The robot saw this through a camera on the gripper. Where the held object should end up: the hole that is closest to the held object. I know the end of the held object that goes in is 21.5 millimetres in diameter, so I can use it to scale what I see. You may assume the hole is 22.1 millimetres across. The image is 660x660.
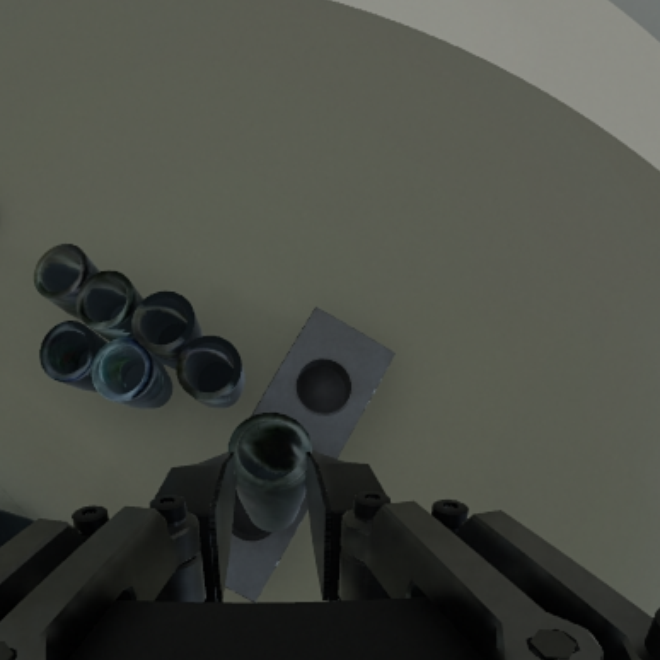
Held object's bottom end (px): (272, 508)
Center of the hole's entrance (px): (251, 513)
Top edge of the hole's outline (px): (251, 485)
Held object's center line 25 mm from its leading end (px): (271, 484)
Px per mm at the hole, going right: 2.5
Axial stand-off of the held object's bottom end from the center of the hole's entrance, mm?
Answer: Hard to tell when looking along the axis: roughly 0 to 19 mm. A look from the side would help.
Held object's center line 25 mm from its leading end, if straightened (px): (273, 516)
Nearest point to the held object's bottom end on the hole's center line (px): (250, 515)
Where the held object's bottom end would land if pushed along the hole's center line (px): (272, 506)
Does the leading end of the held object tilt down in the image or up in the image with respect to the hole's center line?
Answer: Down
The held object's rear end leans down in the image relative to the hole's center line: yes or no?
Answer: No
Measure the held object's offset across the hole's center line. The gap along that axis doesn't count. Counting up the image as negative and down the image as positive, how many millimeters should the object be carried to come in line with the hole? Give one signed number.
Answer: +2.8 mm
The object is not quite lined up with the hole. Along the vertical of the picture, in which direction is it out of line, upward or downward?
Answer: Upward
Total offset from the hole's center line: 8.7 mm
